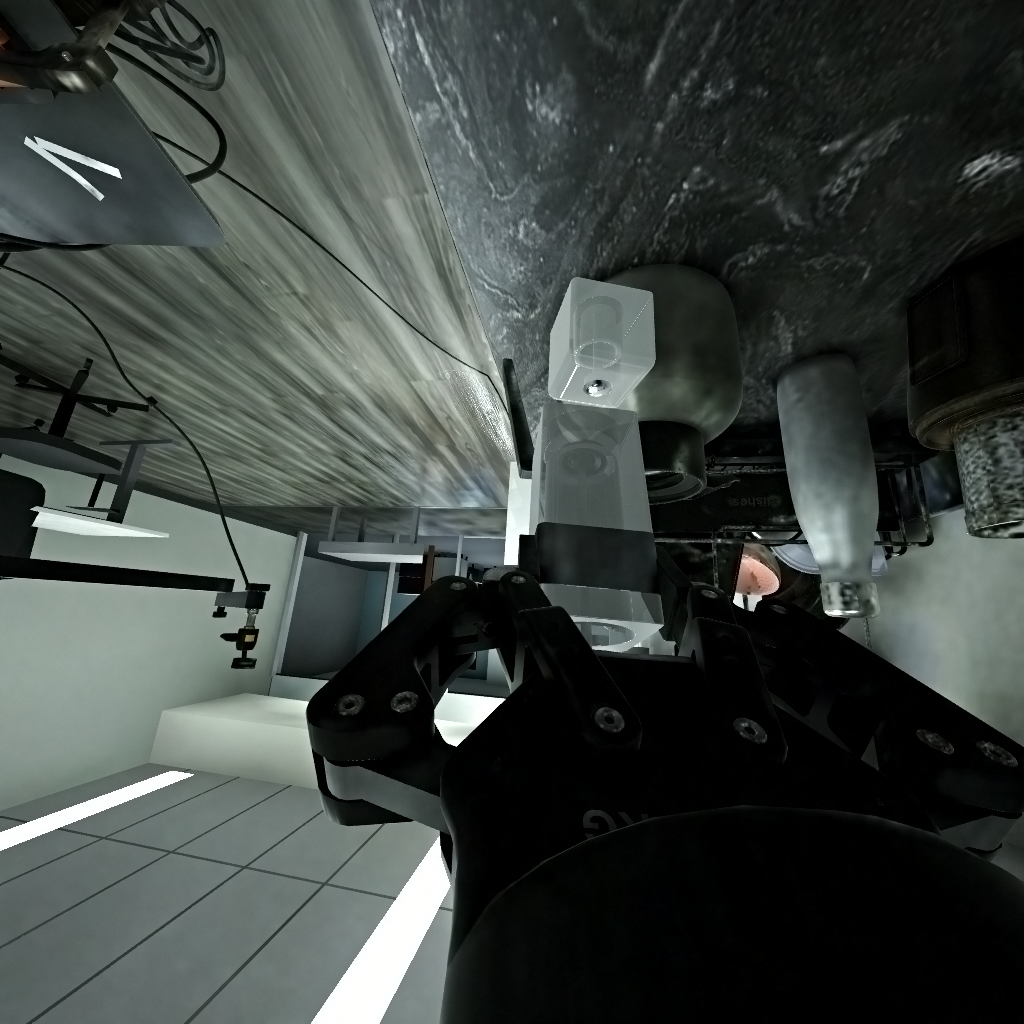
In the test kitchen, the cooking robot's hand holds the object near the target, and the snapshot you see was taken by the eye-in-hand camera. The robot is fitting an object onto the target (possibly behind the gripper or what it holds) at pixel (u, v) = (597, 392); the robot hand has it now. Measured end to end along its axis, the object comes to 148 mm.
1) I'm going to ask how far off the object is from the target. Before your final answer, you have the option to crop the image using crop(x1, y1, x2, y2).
crop(510, 370, 670, 530)
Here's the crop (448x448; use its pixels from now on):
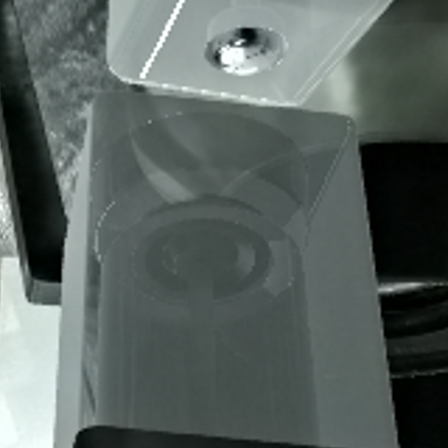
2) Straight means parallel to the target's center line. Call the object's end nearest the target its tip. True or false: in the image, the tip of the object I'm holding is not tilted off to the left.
False
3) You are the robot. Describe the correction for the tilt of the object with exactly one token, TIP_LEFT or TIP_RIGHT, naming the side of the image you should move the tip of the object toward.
TIP_RIGHT
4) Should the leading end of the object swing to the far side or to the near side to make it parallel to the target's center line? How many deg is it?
16° to the near side
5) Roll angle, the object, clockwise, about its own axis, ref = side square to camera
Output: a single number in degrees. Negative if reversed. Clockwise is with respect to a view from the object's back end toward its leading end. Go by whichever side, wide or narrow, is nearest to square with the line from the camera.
14
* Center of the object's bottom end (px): (197, 189)
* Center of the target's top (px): (245, 64)
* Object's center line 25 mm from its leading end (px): (200, 294)
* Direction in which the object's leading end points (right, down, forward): [0.07, -0.85, 0.52]
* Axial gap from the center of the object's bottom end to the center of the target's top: 28.2 mm
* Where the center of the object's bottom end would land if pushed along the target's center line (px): (199, 60)
